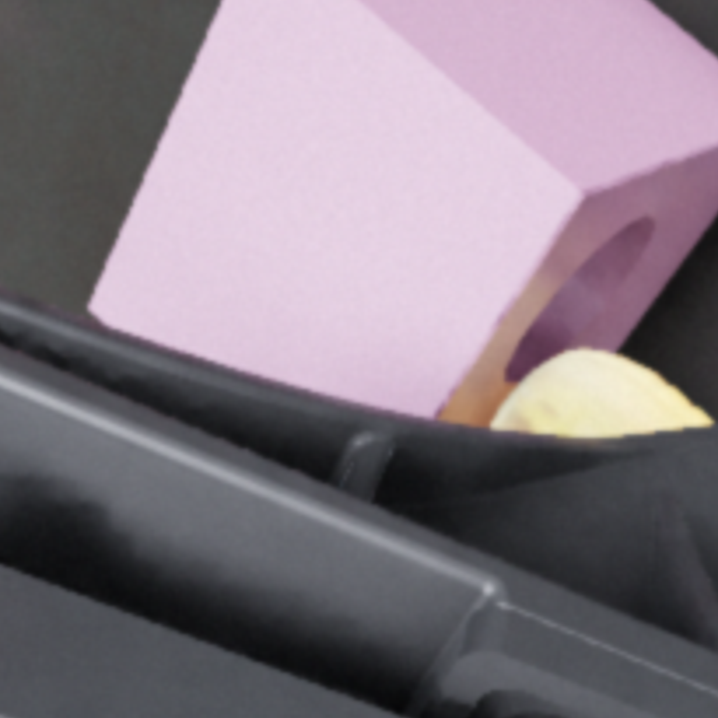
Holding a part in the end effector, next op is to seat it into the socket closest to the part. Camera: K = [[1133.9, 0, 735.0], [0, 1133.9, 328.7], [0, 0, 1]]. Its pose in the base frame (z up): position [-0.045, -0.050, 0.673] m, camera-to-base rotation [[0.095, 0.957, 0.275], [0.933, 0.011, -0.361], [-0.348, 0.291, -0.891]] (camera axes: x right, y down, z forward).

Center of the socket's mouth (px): [581, 300]
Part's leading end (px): [515, 392]
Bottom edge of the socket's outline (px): [506, 384]
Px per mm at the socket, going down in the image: 5.9
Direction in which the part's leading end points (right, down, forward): [-0.77, -0.63, 0.09]
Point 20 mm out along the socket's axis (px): [670, 377]
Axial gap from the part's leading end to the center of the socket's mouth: 2.8 mm
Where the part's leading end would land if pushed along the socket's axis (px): [502, 381]

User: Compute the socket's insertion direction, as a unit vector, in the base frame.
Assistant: [-0.67, -0.74, 0.00]

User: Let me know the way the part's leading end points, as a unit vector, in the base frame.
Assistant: [-0.65, -0.76, 0.01]

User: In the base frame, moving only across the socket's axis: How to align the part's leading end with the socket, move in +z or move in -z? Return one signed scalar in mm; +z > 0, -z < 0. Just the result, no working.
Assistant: -13.4

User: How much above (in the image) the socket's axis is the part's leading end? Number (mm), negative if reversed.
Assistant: -18.8

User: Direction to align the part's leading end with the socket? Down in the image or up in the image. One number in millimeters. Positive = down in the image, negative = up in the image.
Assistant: -18.8

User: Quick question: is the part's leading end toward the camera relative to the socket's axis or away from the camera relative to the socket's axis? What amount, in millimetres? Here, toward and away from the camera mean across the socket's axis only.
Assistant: Can't tell exactly from this view: probably between 14.0 mm toward and 2.0 mm toward. I'd look again from closer, or from another side.
